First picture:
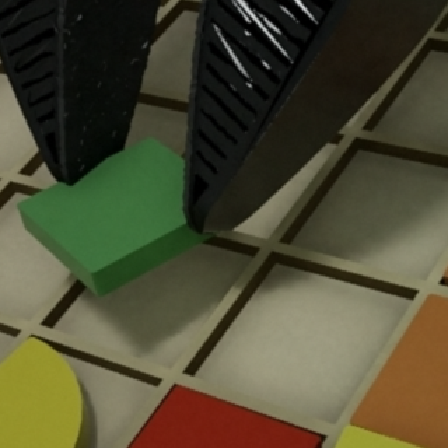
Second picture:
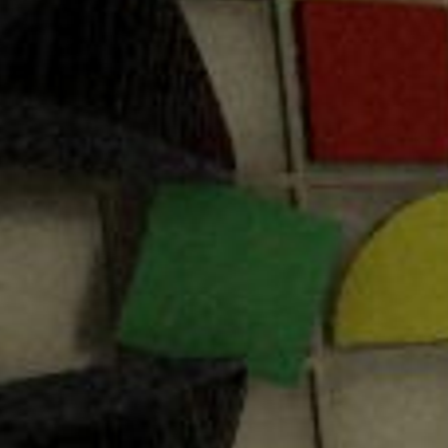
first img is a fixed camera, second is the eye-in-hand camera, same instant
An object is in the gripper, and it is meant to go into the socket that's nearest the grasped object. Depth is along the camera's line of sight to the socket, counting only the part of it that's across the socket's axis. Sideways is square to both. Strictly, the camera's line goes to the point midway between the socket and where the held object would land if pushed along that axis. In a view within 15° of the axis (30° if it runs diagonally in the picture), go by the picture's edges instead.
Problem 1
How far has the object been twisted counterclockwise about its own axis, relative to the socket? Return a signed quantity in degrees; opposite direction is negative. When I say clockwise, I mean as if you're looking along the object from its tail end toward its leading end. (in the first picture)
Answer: -21.4

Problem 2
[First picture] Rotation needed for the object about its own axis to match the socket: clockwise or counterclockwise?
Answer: Counterclockwise

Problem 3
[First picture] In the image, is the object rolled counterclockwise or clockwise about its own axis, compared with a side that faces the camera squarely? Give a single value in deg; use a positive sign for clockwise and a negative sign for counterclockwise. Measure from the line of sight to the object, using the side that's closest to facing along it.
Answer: -21.5

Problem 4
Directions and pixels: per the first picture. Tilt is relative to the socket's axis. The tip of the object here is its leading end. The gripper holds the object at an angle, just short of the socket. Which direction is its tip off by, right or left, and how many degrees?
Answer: Left, 6.9 degrees

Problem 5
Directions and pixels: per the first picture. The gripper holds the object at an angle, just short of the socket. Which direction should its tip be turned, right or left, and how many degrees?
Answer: Right, 6.9 degrees

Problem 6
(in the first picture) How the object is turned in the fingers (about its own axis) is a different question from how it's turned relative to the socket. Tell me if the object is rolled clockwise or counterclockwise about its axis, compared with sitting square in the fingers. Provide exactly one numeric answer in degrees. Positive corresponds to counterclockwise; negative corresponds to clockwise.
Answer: -18.5

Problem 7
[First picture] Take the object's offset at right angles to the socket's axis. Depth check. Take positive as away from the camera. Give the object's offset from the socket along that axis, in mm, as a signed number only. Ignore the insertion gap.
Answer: +1.8

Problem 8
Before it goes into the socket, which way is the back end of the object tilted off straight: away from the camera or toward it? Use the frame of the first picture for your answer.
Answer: The back end is tilted 5.5° away from the camera.

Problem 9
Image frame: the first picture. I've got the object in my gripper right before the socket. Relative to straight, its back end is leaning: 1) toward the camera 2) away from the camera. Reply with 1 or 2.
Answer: 2
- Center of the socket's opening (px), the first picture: (150, 286)
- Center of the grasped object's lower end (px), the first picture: (130, 224)
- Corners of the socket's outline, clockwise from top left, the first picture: (132, 212), (262, 247), (170, 370), (38, 324)
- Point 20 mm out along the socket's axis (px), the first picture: (112, 201)
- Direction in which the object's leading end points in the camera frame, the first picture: [0.15, 0.80, 0.58]
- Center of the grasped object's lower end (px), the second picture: (229, 280)
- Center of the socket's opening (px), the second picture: (218, 276)
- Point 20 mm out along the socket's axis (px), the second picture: (256, 274)
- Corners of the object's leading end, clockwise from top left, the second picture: (164, 167), (339, 225), (291, 388), (112, 339)
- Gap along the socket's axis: 12.8 mm
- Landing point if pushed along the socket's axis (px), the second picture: (206, 282)
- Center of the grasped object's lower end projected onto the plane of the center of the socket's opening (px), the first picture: (153, 276)
